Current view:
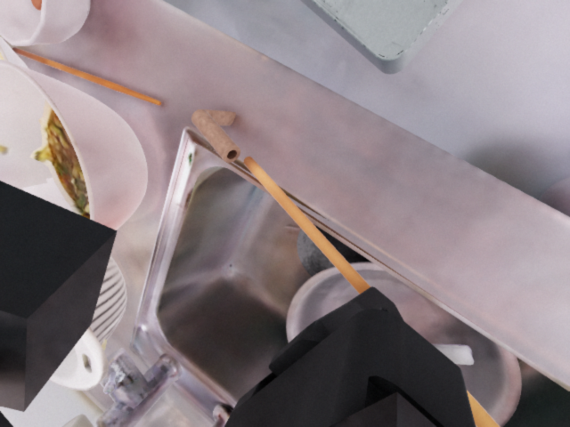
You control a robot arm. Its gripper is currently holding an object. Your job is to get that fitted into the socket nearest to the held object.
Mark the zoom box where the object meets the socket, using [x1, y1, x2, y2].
[190, 120, 290, 220]
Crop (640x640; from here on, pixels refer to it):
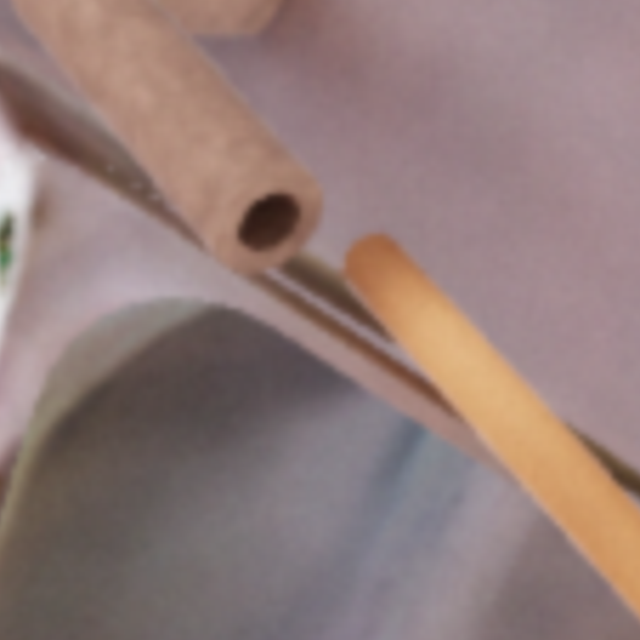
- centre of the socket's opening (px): x=269, y=222
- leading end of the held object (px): x=363, y=253
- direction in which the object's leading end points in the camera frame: [-0.61, -0.69, 0.38]
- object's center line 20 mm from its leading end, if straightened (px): x=468, y=373
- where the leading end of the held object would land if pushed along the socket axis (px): x=313, y=196
